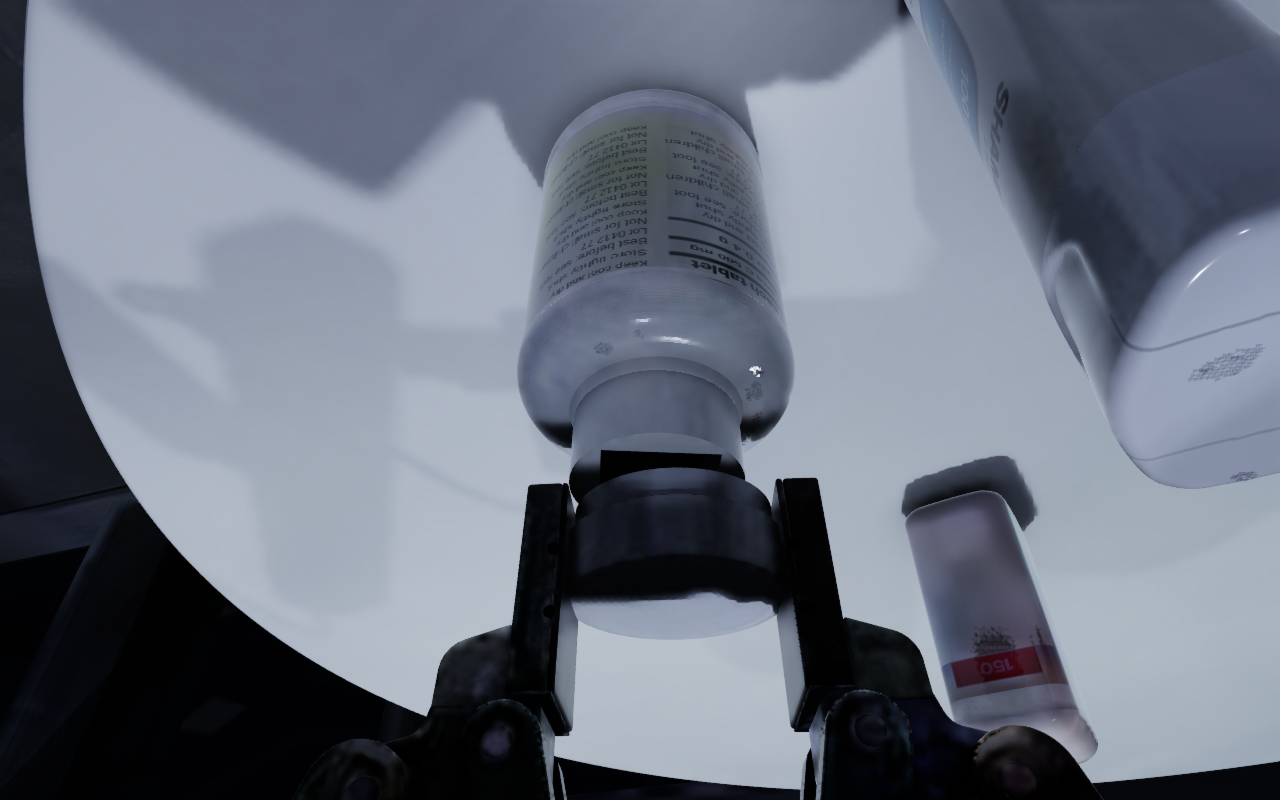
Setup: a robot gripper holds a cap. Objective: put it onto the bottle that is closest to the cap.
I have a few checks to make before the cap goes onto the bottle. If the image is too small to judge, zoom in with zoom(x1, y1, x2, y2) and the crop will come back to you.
zoom(530, 320, 940, 730)
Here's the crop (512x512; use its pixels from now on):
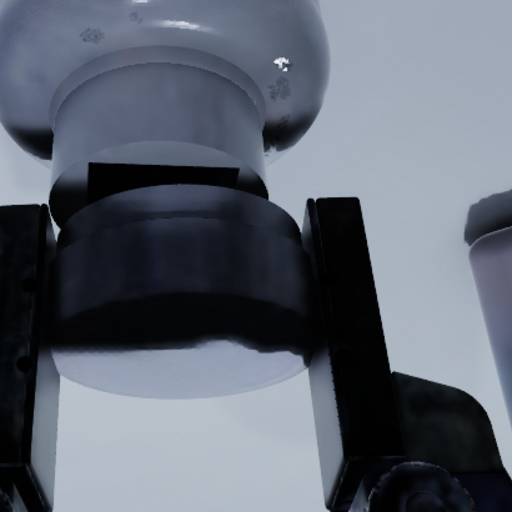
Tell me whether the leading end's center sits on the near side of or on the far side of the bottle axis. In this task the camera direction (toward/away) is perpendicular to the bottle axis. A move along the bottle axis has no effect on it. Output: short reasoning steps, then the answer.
Leading end at [178, 247], bottle at [158, 206]
Gap along the axis ≈ 2.8 mm
Pushed straight on, it lands at [178, 231]
Its miss has a component of 24.5 px to the far side
Scale that way ≈ 3.62 px/mm
Offset = 24.5 / 3.62 = 6.8 mm
Answer: far side
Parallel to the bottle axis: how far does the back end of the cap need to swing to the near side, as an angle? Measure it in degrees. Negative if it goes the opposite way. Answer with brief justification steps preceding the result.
If it were straight, the cap would be seen about 59° from end-on
It's seen about 63° from end-on
Its back end leans 63 - 59 = 4° to the far side, so its leading end points to the near side
Answer: 4
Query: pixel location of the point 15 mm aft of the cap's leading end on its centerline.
[182, 343]
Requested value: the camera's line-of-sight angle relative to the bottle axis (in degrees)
57 degrees
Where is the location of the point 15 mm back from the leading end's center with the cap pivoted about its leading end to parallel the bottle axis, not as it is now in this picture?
[181, 340]
